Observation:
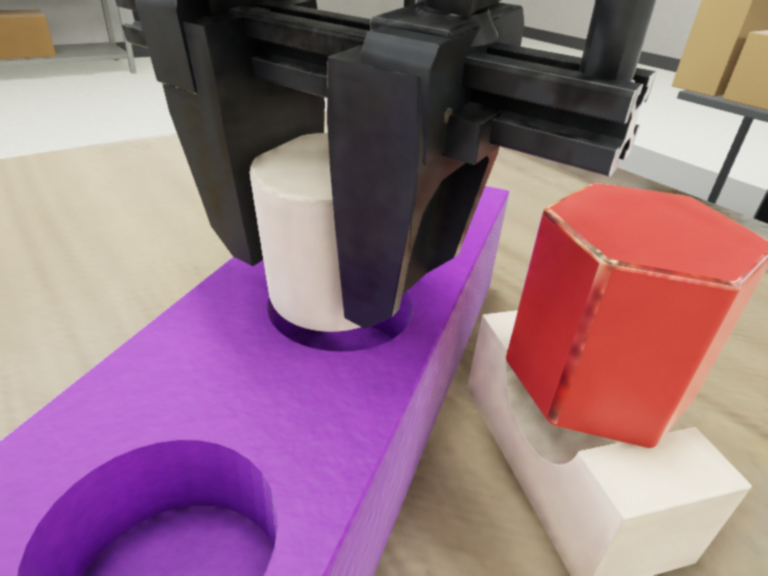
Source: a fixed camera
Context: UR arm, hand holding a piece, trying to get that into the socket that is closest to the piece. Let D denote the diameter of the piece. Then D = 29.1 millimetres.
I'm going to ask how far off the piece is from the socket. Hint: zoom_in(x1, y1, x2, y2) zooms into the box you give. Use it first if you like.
zoom_in(100, 110, 480, 490)
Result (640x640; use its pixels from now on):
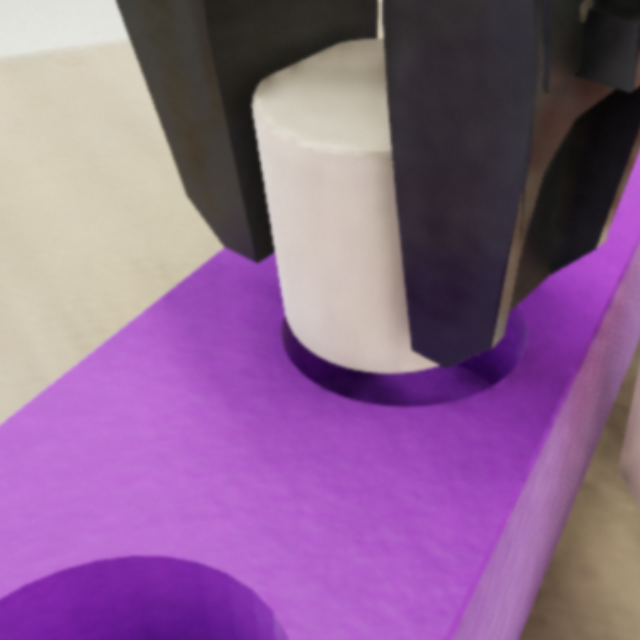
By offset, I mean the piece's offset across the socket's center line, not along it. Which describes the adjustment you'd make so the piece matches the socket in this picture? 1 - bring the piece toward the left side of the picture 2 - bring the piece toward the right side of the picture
2
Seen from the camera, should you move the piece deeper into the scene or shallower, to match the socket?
Deeper
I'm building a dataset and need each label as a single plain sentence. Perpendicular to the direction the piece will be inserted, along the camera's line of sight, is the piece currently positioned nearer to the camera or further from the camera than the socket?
It is positioned nearer to the camera.
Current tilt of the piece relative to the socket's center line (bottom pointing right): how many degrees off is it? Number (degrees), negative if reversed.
3
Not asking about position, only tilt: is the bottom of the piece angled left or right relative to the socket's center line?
right
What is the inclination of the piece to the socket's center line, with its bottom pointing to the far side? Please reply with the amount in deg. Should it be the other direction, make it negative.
5
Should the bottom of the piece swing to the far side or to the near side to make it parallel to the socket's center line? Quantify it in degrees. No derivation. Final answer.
5 degrees to the near side
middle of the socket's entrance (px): [406, 325]
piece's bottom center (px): [396, 301]
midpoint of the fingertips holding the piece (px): [393, 258]
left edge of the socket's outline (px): [282, 324]
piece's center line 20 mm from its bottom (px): [388, 170]
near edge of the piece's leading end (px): [394, 376]
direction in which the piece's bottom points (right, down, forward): [-0.01, 0.78, 0.63]
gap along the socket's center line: 4.9 mm
